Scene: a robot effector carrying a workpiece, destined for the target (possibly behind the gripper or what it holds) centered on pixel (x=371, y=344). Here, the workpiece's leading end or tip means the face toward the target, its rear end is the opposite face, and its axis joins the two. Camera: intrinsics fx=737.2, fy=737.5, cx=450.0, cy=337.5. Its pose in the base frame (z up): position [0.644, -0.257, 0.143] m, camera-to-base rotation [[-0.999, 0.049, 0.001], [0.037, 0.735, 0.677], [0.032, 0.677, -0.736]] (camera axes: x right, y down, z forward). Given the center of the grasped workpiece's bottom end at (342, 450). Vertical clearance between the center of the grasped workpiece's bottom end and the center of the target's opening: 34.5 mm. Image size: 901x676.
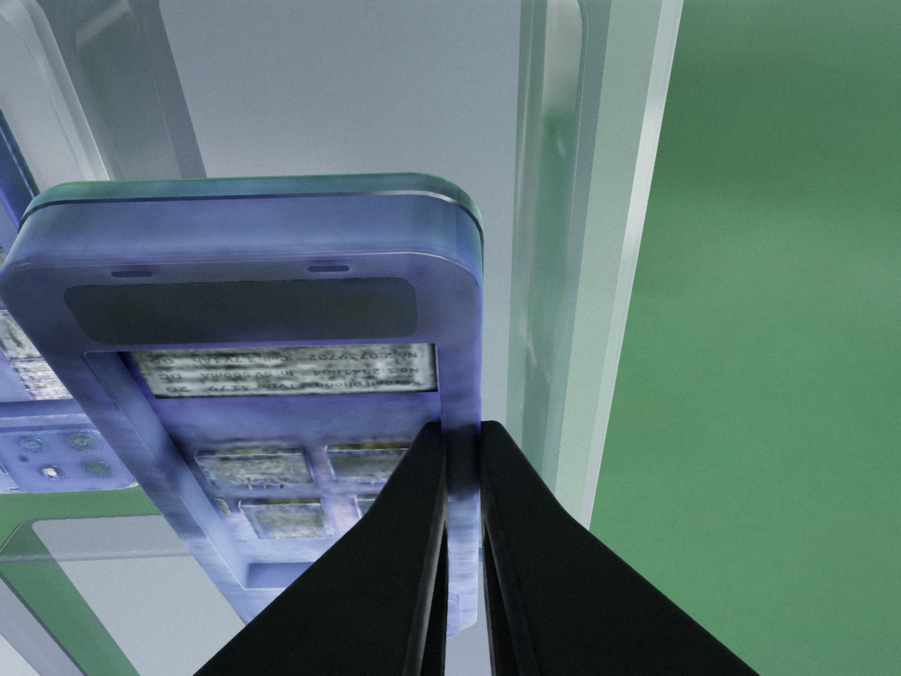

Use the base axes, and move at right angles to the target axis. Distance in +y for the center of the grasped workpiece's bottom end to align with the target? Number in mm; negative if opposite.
5.7
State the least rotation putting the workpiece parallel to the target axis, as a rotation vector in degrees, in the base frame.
[9, -1, 0]
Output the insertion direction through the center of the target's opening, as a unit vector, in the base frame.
[0.00, 0.00, -1.00]
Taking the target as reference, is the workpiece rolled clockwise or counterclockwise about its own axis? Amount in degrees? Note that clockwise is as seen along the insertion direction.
0°
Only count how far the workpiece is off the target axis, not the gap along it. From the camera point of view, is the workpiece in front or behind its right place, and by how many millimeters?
In front, 5.0 mm
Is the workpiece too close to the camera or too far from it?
Too close
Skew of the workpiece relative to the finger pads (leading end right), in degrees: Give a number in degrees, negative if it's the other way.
0
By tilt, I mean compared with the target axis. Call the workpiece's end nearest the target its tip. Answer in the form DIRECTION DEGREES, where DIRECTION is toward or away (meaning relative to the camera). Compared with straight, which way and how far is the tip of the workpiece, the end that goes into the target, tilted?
toward 9
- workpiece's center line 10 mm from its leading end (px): (337, 500)
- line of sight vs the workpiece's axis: 60°
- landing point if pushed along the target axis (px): (354, 325)
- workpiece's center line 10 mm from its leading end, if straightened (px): (337, 496)
